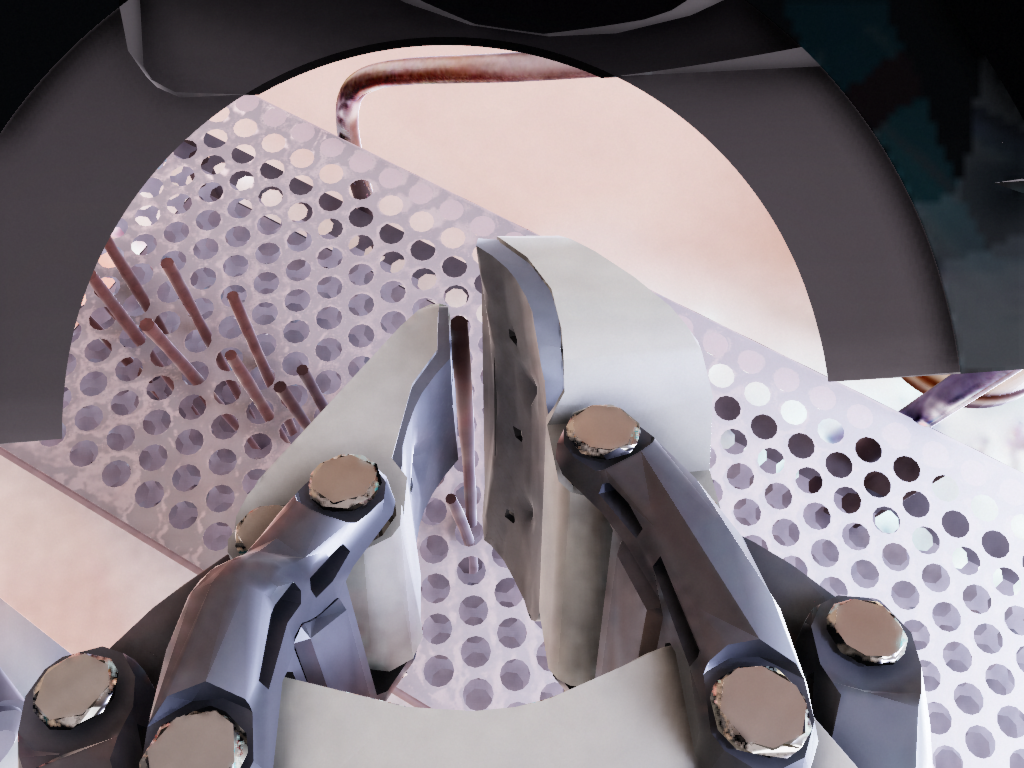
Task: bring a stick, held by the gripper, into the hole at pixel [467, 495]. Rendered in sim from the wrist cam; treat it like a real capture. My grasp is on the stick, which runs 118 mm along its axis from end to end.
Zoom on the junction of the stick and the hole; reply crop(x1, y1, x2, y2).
crop(410, 450, 550, 590)
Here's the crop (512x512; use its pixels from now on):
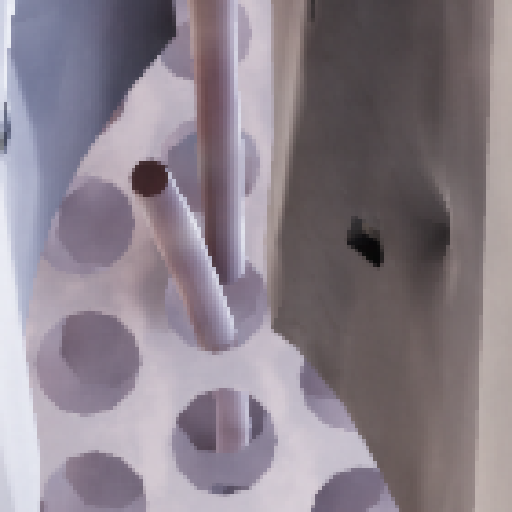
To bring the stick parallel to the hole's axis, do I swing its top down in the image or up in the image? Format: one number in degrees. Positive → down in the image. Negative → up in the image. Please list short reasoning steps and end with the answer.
Lower end at (224, 264)
50 mm back along its center line: (212, 56)
If it were straight, that would be at (217, 61)
The difference has a component of 5.5 px up in the image
At about 15.61 px/mm, that's 5.5 / 15.61 = 0.4 mm
Its top leans asin(0.4 / 50) = 0° that way
=> 0
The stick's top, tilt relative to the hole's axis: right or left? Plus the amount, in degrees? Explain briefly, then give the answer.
Lower end at (224, 264)
50 mm back along its center line: (212, 56)
If it were straight, that would be at (217, 61)
The difference has a component of 5.1 px left
At about 16.34 px/mm, that's 5.1 / 16.34 = 0.3 mm
Its top leans asin(0.3 / 50) = 0° that way
=> 0°
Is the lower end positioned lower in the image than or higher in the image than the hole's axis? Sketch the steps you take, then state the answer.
Lower end at (224, 264), hole at (208, 165)
Gap along the axis ≈ 4.1 mm
Pushed straight in, it lands at (225, 277)
Its miss has a component of 111.8 px down in the image
Scale that way ≈ 12.57 px/mm
Offset = 111.8 / 12.57 = 8.9 mm
=> Lower
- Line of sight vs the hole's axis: 16°
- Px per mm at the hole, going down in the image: 12.4
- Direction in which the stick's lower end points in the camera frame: [-0.03, 0.40, 0.91]
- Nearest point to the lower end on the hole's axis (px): (208, 150)
